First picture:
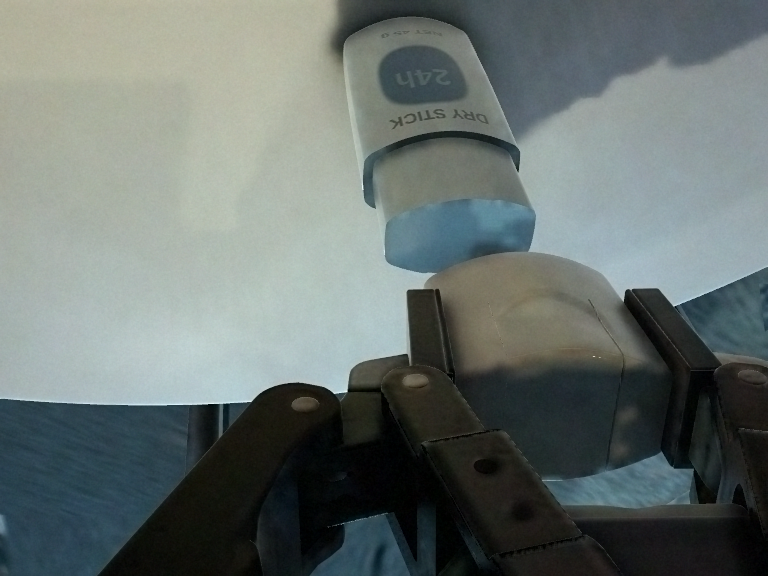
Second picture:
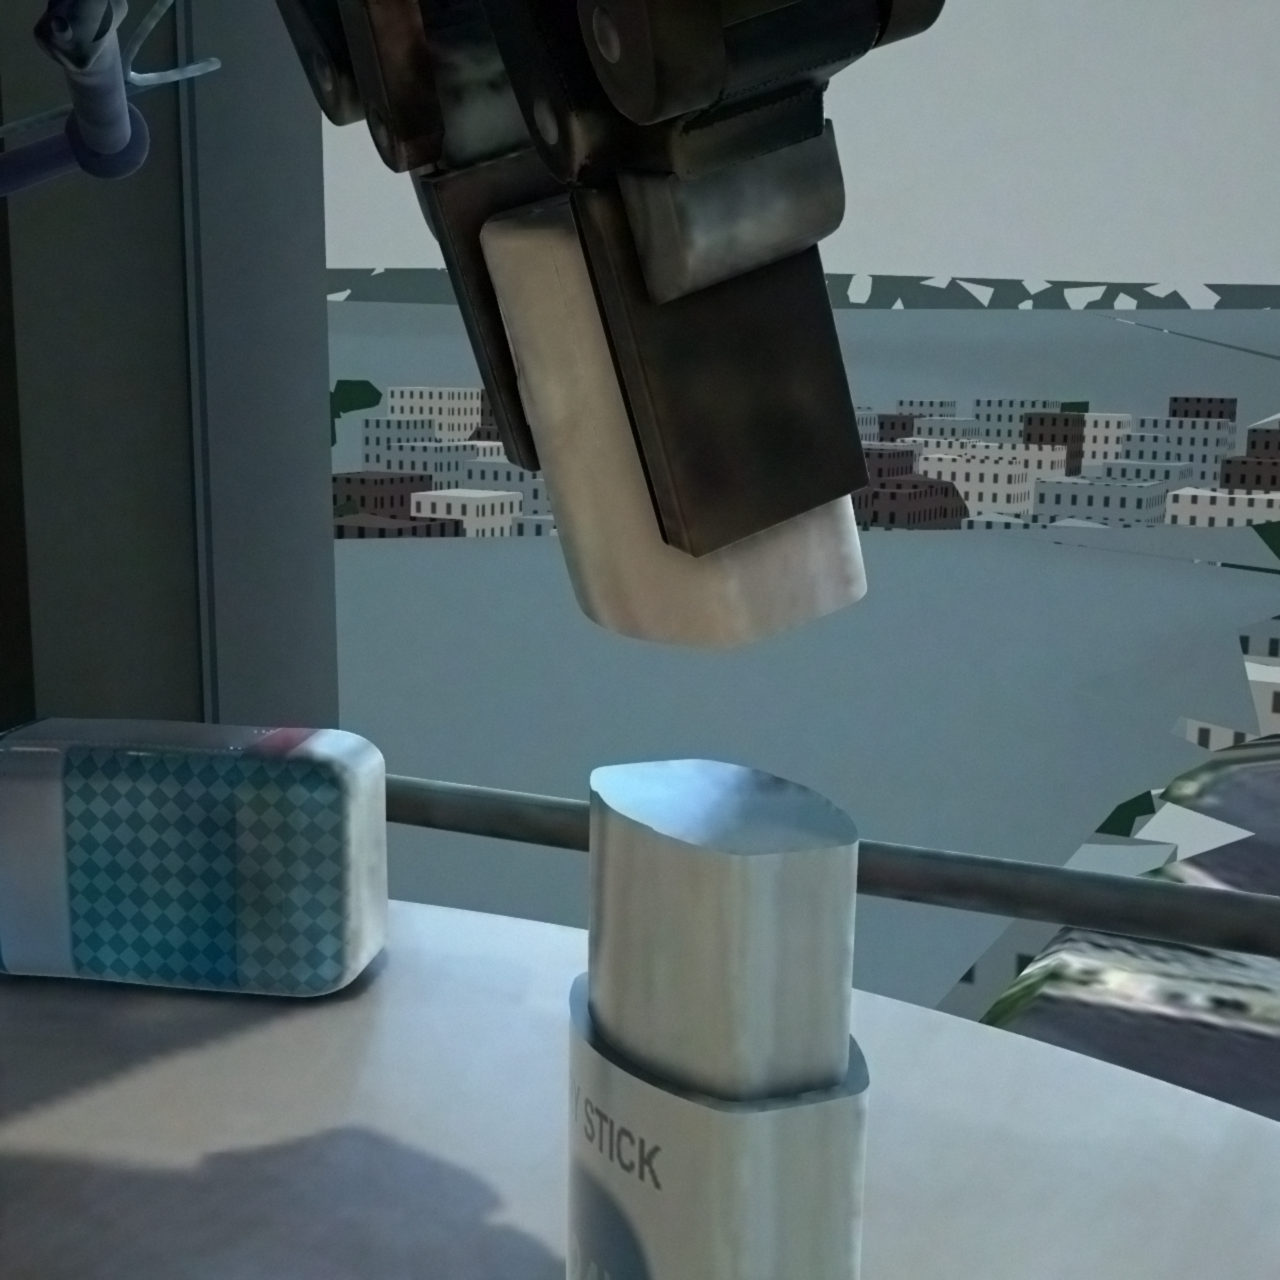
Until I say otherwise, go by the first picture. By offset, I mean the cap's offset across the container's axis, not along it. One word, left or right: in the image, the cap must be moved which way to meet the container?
left

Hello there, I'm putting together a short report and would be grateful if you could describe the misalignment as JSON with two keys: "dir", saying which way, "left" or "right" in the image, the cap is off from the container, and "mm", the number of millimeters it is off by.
{"dir": "right", "mm": 7.5}

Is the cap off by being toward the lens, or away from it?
Away from the lens, 5.9 mm.

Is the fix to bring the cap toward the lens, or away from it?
Toward the lens, 5.9 mm.

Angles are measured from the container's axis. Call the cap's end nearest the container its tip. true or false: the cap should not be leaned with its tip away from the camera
true

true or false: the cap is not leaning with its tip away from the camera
false
